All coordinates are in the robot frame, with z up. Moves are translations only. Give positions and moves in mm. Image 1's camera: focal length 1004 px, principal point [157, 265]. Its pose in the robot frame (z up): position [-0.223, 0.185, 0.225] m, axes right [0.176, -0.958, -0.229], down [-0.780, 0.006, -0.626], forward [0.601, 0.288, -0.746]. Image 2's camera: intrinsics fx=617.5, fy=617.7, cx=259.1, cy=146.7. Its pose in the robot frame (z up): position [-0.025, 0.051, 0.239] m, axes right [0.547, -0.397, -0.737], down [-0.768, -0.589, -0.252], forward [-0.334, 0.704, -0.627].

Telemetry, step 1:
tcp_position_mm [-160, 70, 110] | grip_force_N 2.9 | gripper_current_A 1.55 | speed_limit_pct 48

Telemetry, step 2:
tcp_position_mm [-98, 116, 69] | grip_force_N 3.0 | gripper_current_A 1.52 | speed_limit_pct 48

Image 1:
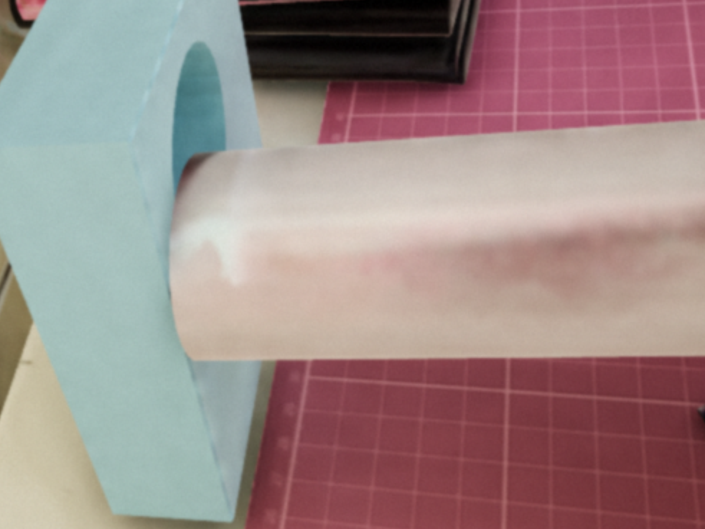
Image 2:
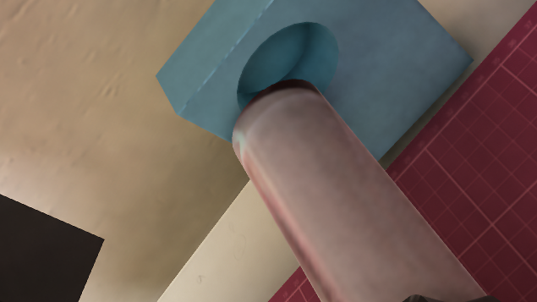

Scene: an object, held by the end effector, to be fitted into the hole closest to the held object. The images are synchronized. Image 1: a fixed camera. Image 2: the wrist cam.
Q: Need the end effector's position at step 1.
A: [-160, 70, 110]
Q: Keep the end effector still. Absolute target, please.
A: [-98, 116, 69]
